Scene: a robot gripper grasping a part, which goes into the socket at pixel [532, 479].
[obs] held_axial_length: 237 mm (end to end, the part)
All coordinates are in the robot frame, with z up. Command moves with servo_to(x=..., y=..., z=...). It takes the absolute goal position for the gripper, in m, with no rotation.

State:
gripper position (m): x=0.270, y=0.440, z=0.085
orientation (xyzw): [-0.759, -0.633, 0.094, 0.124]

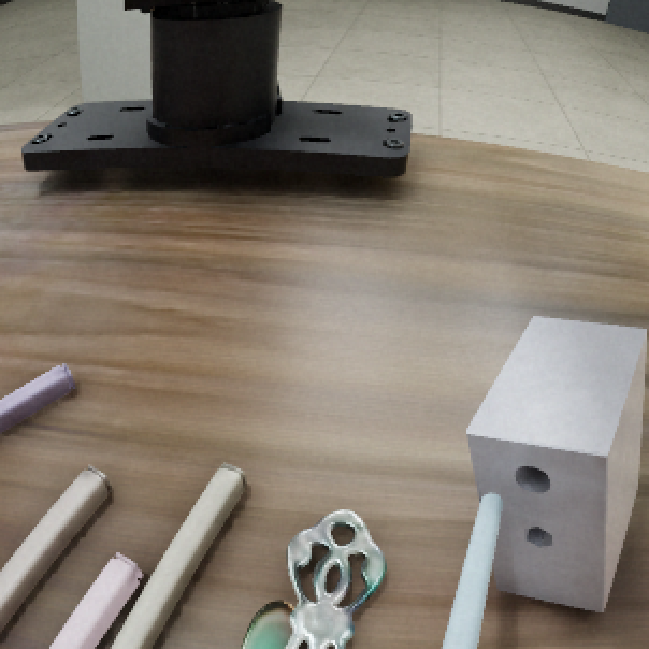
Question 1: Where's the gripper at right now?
x=0.270, y=0.440, z=0.085
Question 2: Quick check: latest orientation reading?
[-0.759, -0.633, 0.094, 0.124]
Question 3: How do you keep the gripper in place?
servo_to(x=0.270, y=0.440, z=0.085)
